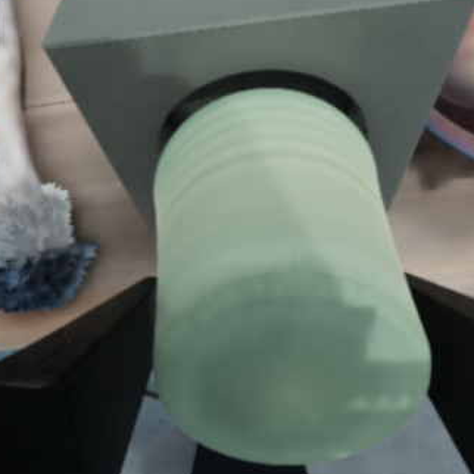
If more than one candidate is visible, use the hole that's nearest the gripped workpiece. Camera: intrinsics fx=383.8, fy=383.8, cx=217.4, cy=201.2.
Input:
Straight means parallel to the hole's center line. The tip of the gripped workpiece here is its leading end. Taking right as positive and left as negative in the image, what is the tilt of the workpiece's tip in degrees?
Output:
-2°
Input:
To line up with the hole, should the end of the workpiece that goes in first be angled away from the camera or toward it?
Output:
toward
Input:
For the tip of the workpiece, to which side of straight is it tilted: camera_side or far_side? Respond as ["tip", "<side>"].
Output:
["tip", "far_side"]
